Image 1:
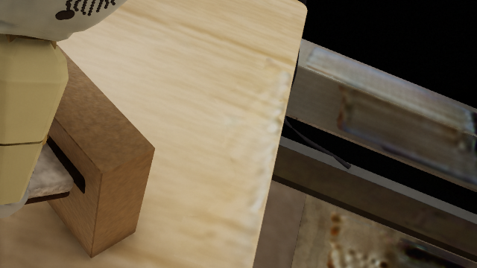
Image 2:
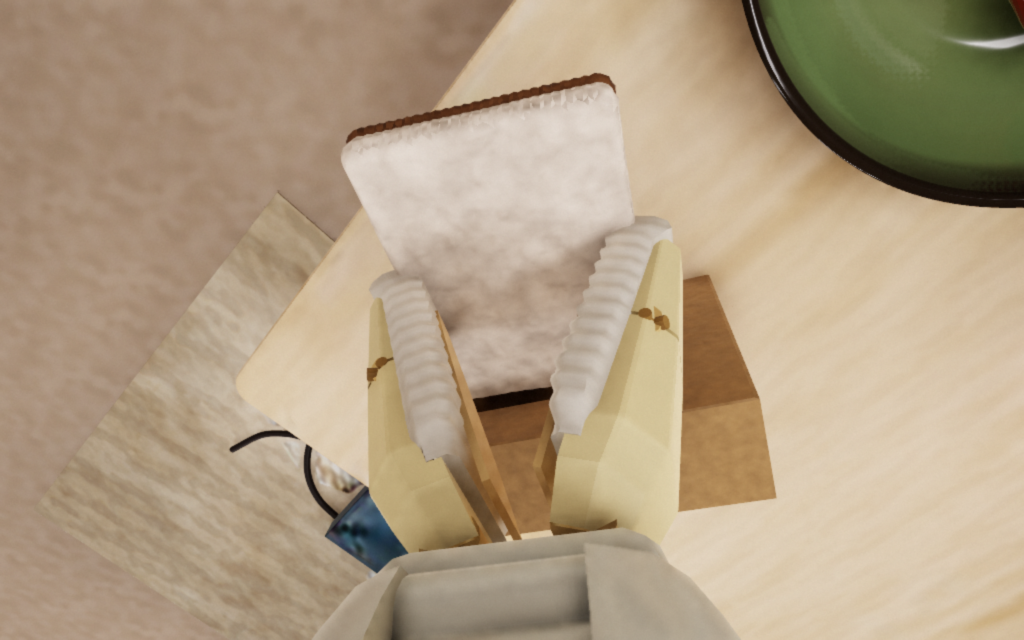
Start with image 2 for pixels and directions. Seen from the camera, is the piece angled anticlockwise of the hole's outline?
Yes
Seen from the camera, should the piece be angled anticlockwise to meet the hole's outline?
No
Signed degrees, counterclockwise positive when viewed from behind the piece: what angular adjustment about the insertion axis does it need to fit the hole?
-2
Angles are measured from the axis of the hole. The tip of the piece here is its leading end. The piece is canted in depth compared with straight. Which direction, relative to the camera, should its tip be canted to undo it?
Toward the camera
